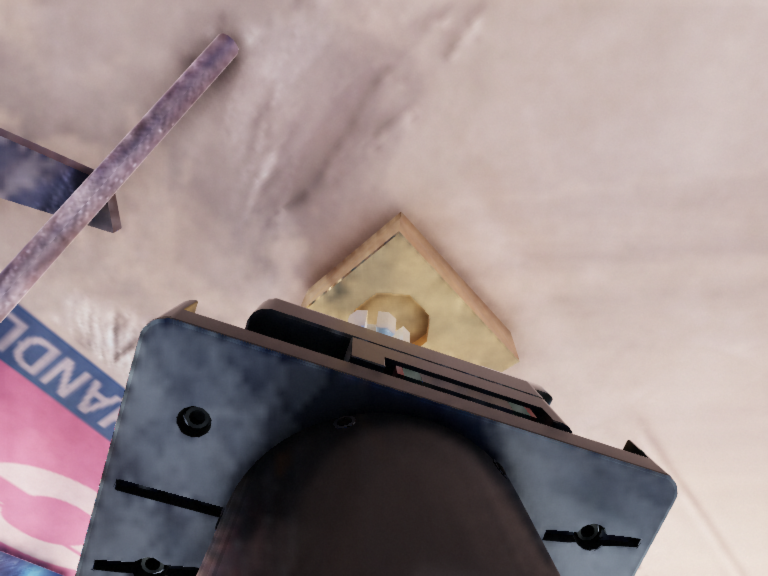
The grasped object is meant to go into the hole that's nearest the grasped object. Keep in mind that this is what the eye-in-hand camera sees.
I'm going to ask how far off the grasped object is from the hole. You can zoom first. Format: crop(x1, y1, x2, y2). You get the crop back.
crop(270, 230, 450, 410)
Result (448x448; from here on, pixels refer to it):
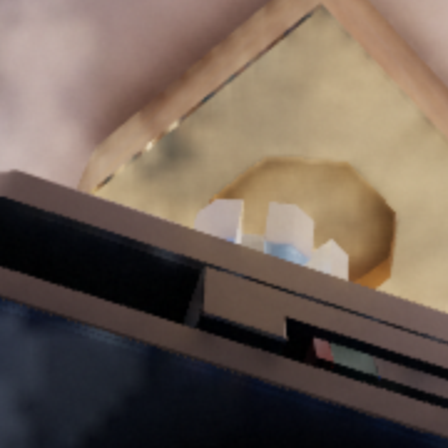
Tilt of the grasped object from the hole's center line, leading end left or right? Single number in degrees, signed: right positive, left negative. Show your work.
Leading end at [253, 278]
10 mm back along its center line: [247, 315]
If it were straight, that would be at [247, 315]
The difference has a component of 0.4 px right
At about 6.34 px/mm, that's 0.4 / 6.34 = 0.1 mm
Its back end leans asin(0.1 / 10) = 1° that way, so its leading end points left
Answer: -1
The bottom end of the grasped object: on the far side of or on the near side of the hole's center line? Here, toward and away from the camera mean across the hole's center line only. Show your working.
Leading end at [253, 278], hole at [301, 239]
Gap along the axis ≈ 25.4 mm
Pushed straight in, it lands at [266, 199]
Its miss has a component of 35.5 px to the near side
Scale that way ≈ 4.51 px/mm
Offset = 35.5 / 4.51 = 7.9 mm
Answer: near side
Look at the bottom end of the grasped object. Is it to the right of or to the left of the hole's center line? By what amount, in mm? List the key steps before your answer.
Leading end at [253, 278], hole at [301, 239]
Gap along the axis ≈ 25.4 mm
Pushed straight in, it lands at [266, 199]
Its miss has a component of 39.7 px left
Scale that way ≈ 5.34 px/mm
Offset = 39.7 / 5.34 = 7.4 mm
Answer: 7.4 mm left
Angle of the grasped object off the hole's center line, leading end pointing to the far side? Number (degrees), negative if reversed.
0
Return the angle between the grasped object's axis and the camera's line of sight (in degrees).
36
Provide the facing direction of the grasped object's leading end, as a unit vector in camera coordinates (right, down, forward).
[0.07, -0.48, 0.88]
